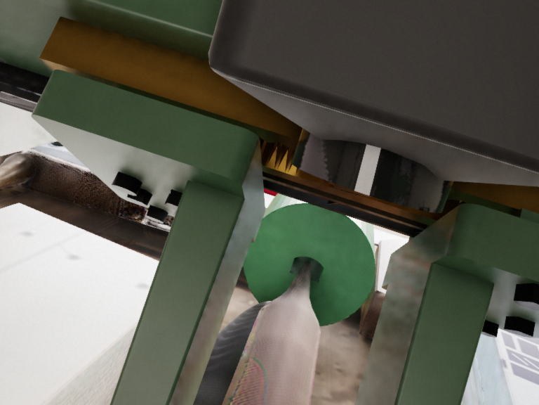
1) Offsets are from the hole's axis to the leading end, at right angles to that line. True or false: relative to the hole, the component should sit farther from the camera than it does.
True
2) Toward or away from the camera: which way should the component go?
Away from the camera
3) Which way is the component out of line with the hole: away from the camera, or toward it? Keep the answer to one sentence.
It is out of line toward the camera.
